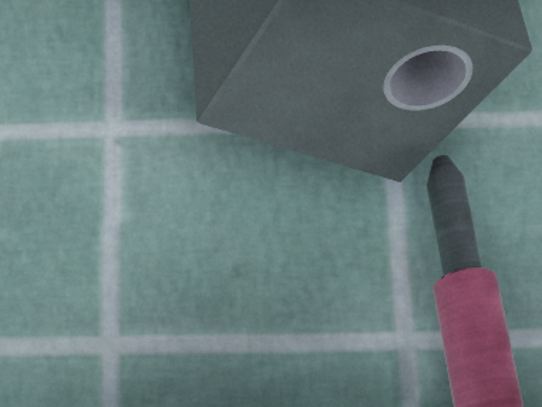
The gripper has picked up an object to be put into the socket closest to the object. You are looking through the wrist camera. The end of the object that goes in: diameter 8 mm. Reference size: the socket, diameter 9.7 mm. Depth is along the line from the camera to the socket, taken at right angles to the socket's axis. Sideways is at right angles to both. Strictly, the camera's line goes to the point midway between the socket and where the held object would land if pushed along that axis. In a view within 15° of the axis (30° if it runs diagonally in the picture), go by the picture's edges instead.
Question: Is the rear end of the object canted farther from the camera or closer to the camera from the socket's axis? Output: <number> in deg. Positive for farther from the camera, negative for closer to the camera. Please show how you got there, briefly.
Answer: If it were straight, the object would be seen about 51° from end-on
It's seen about 58° from end-on
Its rear end leans 58 - 51 = 7° farther from the camera, so its leading end points closer to the camera
So: 7
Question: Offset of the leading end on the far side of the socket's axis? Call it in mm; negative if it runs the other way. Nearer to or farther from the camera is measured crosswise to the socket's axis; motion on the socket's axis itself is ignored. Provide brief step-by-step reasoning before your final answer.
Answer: Leading end at x=440, y=158, socket at x=427, y=79
Gap along the axis ≈ 5.4 mm
Pushed straight in, it lands at x=434, y=128
Its miss has a component of 49.7 px farther from the camera
Scale that way ≈ 4.98 px/mm
Offset = 49.7 / 4.98 = 10.0 mm
So: 10.0
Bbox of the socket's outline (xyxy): [389, 50, 465, 105]
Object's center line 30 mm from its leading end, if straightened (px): x=479, y=342
